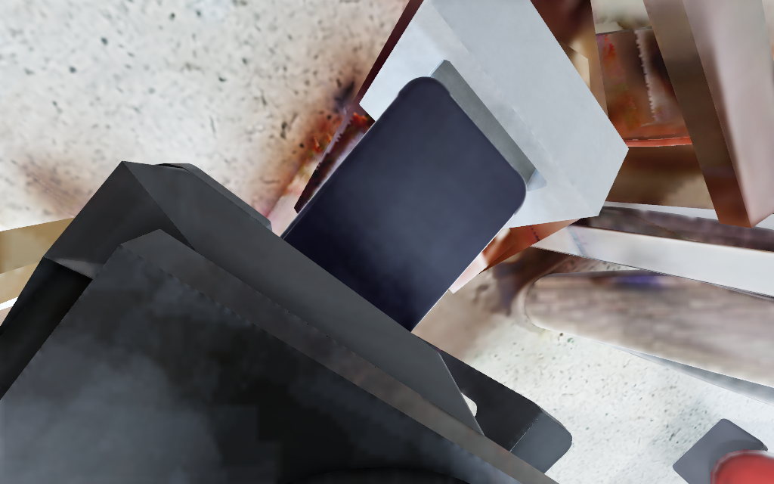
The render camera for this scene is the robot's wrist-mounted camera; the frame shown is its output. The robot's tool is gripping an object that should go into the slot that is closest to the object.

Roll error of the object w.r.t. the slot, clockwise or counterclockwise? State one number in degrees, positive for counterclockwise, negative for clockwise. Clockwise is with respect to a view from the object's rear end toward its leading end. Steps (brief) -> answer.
Across its leading end, its midline runs from (433, 77) to (522, 181)
Matched to the slot, that would run from (432, 78) to (523, 181)
So it's rolled about 1° clockwise
=> -1
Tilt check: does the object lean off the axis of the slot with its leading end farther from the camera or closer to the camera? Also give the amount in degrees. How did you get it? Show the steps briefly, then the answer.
If it were straight, the object would be seen about 46° from end-on
It's seen about 66° from end-on
Its rear end leans 66 - 46 = 20° farther from the camera, so its leading end points closer to the camera
=> Closer, 20°
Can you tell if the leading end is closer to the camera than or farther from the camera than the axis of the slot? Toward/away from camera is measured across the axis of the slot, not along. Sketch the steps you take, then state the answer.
Leading end at (481, 133), slot at (489, 133)
Gap along the axis ≈ 14.9 mm
Pushed straight in, it lands at (495, 113)
Its miss has a component of 19.4 px closer to the camera
Scale that way ≈ 1.62 px/mm
Offset = 19.4 / 1.62 = 12.0 mm
=> Closer
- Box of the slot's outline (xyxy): [425, 55, 550, 192]
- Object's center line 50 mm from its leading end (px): (412, 213)
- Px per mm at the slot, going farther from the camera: 1.5
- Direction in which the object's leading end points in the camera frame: [0.65, -0.76, -0.04]
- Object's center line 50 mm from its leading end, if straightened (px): (426, 210)
